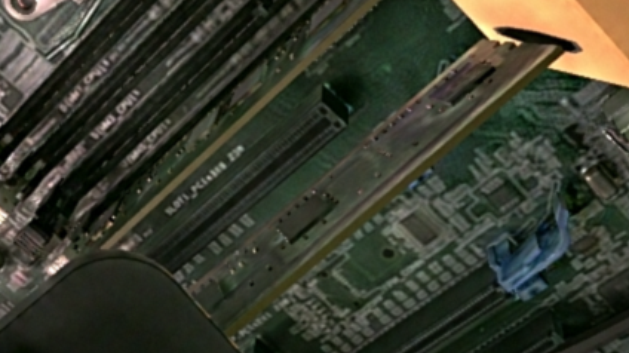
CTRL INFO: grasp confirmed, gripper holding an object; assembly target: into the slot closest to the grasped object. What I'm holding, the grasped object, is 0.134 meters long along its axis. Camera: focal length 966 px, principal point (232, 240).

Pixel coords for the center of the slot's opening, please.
(533, 38)
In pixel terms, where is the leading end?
(519, 44)
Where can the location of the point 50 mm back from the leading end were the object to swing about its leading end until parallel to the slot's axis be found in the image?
(317, 252)
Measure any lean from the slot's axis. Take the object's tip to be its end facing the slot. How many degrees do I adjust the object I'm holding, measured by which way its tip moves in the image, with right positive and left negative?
-5°
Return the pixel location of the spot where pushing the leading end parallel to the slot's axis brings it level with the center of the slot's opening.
(528, 35)
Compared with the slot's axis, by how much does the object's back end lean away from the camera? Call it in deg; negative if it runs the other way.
-6
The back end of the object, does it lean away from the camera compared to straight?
No
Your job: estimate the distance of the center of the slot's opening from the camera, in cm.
17.7 cm
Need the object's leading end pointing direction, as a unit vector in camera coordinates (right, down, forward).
[0.76, -0.65, -0.04]
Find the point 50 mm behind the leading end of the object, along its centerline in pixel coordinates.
(299, 233)
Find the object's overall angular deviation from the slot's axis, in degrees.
8°
